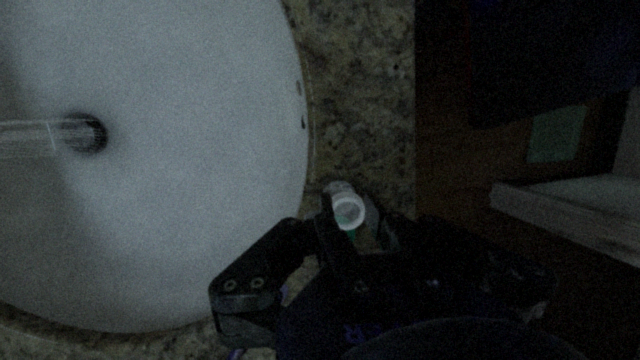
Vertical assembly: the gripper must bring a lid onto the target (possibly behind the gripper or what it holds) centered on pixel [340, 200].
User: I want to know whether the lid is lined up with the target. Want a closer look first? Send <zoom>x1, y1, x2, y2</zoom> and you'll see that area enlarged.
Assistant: <zoom>300, 140, 400, 240</zoom>
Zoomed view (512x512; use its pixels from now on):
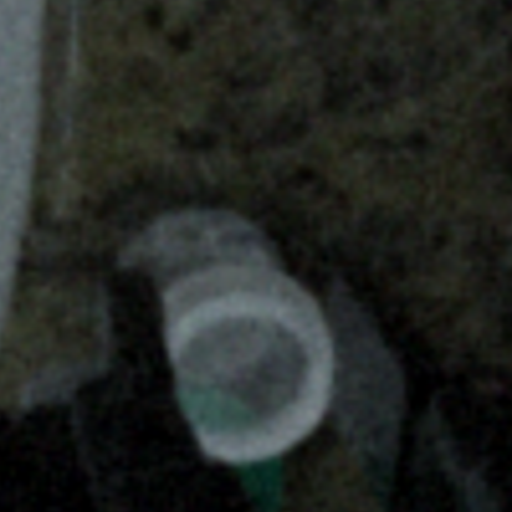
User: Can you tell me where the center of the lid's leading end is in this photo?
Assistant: (231, 354)
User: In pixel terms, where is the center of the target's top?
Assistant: (205, 309)
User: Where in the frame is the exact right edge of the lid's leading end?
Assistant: (328, 352)
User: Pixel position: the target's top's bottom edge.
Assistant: (203, 385)
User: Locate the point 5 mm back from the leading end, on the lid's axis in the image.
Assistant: (237, 369)
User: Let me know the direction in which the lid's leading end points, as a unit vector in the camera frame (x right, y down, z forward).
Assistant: [-0.06, -0.35, 0.94]
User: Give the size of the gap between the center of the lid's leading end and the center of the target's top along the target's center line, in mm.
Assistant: 8.7 mm
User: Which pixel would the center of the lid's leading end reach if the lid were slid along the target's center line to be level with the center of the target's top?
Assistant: (219, 335)
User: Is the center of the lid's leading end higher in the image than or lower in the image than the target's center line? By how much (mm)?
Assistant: Lower, 4.8 mm
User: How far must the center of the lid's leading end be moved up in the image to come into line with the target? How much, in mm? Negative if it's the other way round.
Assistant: 4.8
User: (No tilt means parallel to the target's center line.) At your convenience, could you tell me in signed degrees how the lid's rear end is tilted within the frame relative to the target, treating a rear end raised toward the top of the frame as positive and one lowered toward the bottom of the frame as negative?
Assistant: -6.5°
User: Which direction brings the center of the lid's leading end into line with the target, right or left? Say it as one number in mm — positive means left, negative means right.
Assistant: 2.5
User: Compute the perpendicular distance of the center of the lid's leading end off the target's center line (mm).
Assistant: 5.4 mm
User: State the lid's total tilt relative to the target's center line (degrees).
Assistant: 7.5 degrees
